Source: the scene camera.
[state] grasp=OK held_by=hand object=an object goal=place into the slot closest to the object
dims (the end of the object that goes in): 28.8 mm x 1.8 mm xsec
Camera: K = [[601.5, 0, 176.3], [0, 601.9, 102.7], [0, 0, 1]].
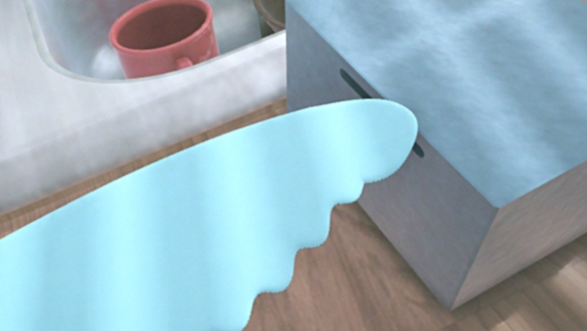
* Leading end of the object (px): [410, 112]
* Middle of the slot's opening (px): [378, 110]
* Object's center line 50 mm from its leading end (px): [189, 227]
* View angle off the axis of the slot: 63 degrees
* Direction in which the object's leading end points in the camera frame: [0.89, -0.42, 0.20]
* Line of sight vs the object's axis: 60 degrees
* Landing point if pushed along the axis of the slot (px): [424, 105]
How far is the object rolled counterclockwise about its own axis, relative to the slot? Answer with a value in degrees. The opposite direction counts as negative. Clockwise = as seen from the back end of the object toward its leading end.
-6
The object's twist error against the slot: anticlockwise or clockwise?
The twist error is clockwise.
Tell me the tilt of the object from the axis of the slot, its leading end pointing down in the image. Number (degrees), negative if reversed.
-1
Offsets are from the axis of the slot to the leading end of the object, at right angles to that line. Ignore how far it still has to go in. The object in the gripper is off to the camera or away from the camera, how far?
To the camera, 18.0 mm.
